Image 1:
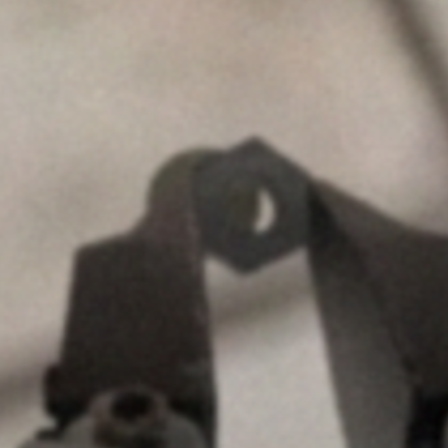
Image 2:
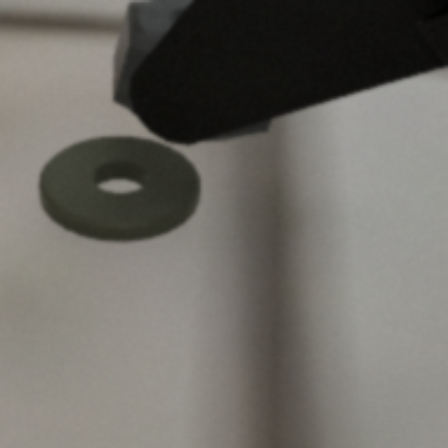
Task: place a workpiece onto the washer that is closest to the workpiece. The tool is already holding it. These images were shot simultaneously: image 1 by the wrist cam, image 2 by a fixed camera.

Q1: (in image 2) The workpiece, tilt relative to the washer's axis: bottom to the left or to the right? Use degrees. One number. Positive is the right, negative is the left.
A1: -12
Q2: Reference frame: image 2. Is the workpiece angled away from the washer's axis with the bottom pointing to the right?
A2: no
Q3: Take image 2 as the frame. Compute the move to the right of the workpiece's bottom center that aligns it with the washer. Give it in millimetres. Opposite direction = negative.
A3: -6.1
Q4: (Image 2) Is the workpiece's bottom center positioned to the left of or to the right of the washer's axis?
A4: right
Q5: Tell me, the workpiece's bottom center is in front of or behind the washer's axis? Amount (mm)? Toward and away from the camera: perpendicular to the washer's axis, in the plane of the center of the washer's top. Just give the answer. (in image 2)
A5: behind, 3.5 mm
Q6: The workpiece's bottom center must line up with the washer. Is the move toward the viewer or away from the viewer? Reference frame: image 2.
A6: toward
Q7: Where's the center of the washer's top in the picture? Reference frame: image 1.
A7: (204, 199)
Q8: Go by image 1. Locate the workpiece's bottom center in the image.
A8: (246, 212)
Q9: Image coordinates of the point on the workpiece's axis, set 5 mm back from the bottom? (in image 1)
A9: (249, 207)
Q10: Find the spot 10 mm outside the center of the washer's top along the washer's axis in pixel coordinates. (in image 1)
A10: (202, 173)
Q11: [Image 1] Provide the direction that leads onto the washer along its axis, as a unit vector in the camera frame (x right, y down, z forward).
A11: [0.08, 0.24, 0.97]
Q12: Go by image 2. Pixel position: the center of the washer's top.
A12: (120, 176)
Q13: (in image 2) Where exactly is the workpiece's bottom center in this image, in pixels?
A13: (186, 100)
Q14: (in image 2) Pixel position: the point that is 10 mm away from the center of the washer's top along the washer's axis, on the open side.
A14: (123, 87)
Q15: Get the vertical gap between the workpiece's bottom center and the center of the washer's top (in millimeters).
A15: 6.9 mm
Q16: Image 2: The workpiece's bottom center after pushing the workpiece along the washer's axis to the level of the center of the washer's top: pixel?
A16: (182, 159)
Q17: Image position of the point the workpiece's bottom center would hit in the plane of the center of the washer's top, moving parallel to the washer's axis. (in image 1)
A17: (245, 229)
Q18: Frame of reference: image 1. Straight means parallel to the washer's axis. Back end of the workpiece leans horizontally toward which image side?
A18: Right
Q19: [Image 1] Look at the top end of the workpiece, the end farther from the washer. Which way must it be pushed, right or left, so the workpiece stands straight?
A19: Left
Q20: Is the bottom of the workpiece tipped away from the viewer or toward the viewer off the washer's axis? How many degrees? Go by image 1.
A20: away, 11°
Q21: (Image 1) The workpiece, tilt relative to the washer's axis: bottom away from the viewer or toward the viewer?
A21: away
